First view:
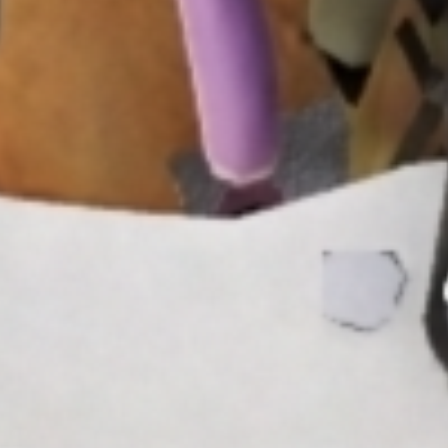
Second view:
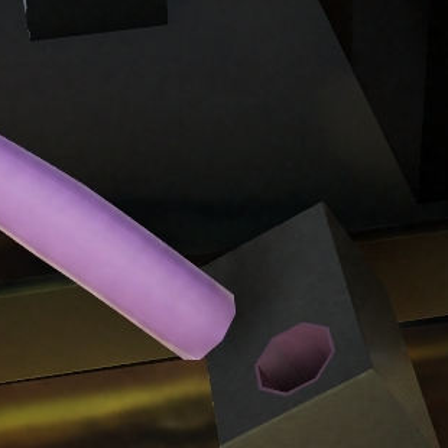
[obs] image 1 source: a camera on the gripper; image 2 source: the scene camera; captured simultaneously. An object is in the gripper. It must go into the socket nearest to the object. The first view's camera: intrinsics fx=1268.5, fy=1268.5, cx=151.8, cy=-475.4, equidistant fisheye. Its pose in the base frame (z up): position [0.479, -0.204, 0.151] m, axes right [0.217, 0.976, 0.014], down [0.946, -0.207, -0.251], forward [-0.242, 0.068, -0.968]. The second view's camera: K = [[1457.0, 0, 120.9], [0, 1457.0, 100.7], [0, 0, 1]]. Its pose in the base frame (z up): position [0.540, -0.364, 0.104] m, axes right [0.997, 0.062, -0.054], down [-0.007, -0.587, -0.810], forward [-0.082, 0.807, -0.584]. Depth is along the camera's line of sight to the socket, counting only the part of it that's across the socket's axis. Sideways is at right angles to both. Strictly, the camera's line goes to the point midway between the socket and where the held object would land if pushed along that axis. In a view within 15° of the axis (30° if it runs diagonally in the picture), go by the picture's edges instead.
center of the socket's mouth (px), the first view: x=253, y=216
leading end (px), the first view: x=244, y=152
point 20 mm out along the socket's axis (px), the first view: x=250, y=189
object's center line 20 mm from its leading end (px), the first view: x=236, y=88
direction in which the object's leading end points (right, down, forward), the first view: [0.11, 0.86, 0.51]
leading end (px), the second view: x=209, y=327
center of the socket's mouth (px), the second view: x=294, y=358
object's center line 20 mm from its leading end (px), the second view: x=115, y=258
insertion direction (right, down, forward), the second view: [0.55, 0.70, 0.46]
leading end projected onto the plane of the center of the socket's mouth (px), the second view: x=247, y=373
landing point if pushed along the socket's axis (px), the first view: x=246, y=170
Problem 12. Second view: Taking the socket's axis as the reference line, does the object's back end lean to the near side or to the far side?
far side
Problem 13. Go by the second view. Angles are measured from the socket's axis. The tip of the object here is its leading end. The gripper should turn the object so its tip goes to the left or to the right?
So the tip goes to the left.
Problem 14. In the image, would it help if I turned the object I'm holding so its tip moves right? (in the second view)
No
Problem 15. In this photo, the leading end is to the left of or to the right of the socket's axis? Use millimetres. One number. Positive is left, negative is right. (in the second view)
7.4
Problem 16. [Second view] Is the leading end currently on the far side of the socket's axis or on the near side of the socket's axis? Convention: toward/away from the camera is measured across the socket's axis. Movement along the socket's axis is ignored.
far side
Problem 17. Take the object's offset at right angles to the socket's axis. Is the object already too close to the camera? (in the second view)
No
